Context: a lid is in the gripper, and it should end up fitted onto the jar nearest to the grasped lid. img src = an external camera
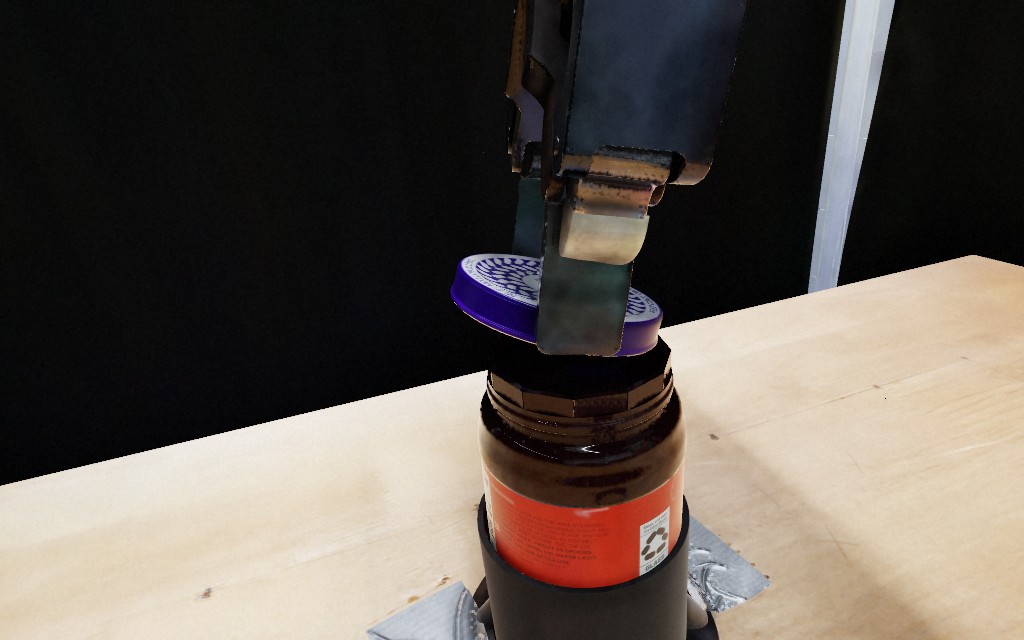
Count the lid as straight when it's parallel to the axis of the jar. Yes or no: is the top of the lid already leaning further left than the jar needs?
no
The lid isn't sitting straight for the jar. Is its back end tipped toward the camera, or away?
Away
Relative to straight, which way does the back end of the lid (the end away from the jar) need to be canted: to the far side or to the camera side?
Camera side
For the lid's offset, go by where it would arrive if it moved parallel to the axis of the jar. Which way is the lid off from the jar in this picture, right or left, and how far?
Left, 7.1 mm
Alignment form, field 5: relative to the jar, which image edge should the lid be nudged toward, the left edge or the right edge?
Right edge
